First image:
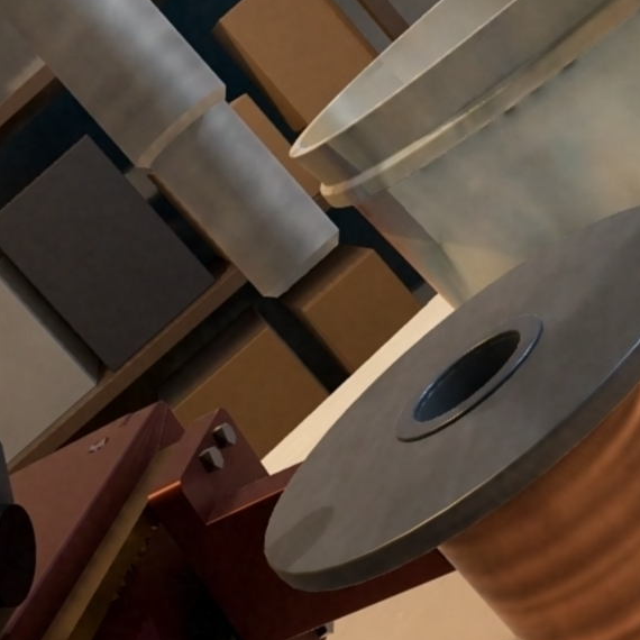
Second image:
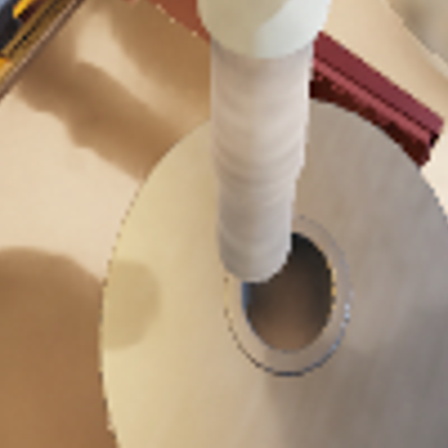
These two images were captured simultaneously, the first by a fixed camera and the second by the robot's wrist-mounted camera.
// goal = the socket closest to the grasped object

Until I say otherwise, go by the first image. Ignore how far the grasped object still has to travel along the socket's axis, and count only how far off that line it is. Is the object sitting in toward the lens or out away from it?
in

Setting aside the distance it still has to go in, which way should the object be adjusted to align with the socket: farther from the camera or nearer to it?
Farther

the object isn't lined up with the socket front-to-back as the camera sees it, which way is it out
forward, toward the camera

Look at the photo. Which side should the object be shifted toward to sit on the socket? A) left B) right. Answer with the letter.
B

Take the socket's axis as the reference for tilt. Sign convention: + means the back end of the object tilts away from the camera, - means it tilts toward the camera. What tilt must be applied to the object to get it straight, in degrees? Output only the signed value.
-7

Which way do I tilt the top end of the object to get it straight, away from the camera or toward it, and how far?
Toward the camera, 7 degrees

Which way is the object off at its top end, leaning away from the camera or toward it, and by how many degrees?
Away from the camera, 7°
